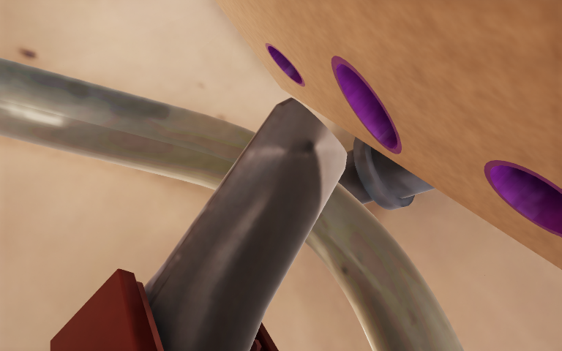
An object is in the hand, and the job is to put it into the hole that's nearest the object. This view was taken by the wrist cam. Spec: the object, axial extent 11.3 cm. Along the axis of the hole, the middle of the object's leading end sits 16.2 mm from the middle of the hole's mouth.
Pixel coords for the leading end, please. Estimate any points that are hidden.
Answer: [320, 129]
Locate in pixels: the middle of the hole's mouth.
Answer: [368, 110]
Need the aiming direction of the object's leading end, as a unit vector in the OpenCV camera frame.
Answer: [0.54, -0.84, 0.09]
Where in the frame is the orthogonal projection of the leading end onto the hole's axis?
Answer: [328, 149]
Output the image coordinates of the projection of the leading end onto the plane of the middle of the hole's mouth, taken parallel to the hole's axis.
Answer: [366, 83]
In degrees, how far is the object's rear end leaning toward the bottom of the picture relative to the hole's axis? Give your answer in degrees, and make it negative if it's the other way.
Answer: +12.8
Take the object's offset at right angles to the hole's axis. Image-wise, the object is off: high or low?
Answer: High
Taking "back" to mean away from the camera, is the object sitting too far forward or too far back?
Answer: too far forward
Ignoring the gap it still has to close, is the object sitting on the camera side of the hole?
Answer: Yes
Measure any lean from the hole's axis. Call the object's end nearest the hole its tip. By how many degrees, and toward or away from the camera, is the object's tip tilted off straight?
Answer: 5.1 degrees, away from the camera.
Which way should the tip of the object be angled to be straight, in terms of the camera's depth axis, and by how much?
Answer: Toward the camera, 5.1°
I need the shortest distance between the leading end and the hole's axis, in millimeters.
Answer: 16.4
